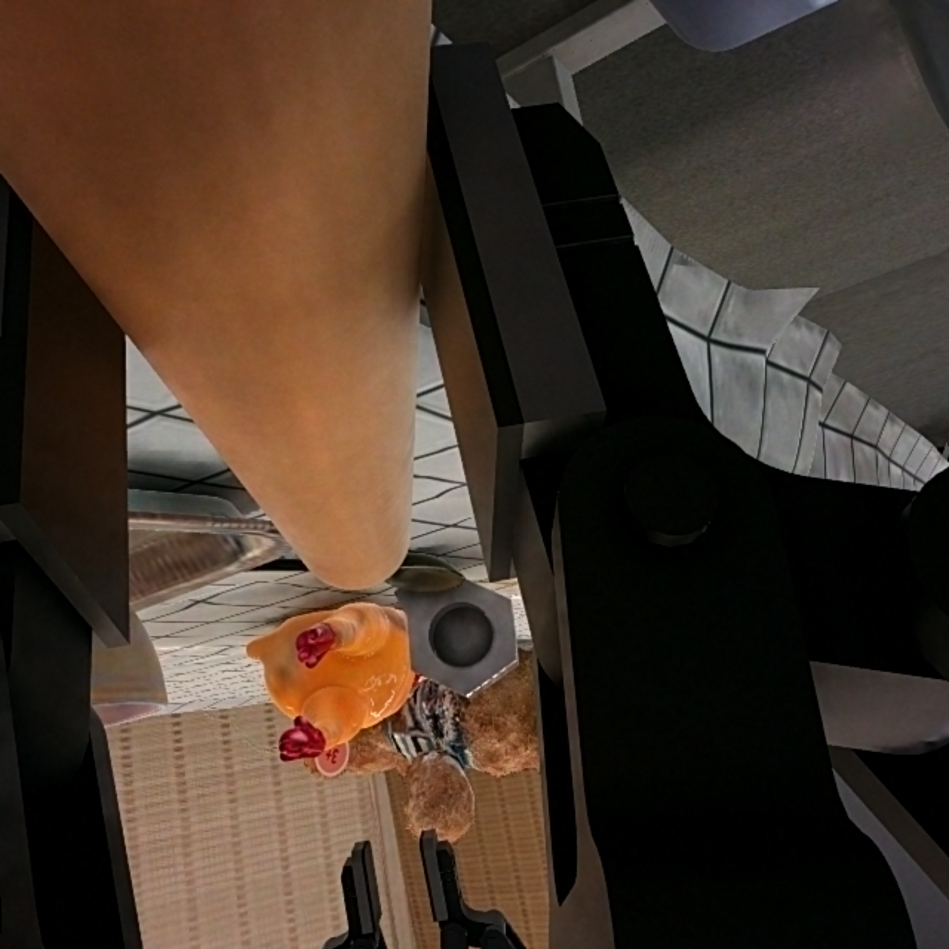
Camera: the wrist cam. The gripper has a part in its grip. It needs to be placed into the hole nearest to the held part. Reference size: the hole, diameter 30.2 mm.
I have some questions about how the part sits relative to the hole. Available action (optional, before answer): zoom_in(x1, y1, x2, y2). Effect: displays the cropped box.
zoom_in(110, 310, 620, 820)
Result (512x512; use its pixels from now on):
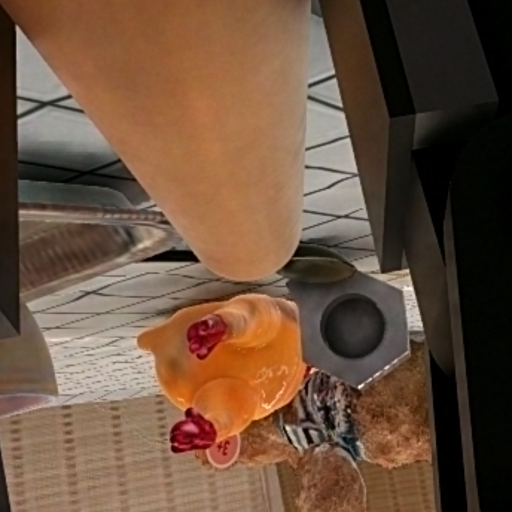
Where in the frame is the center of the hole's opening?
[352, 325]
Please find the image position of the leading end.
[245, 224]
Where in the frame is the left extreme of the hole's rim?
[320, 326]
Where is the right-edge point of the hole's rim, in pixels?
[385, 325]
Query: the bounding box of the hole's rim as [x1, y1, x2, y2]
[320, 293, 385, 359]
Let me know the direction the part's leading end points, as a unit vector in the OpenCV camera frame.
[-0.07, 0.21, 0.98]
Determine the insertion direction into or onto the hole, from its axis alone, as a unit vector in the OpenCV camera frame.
[0.07, 0.24, 0.97]
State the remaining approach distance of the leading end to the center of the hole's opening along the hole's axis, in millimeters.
Hard to tell when looking along the axis: roughly 213 to 263 mm. A side view would help.
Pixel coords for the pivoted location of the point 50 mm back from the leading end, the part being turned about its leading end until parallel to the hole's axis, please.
[198, 177]
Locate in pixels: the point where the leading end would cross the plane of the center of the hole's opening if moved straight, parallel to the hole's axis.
[338, 319]
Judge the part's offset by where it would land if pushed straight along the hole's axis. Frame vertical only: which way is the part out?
Toward the top
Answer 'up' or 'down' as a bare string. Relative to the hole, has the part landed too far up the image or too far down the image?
up
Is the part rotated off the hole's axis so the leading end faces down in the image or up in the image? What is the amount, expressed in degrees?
up, 2 deg
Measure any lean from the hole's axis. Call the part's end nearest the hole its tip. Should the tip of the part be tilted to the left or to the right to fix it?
The tip should be tilted to the right.
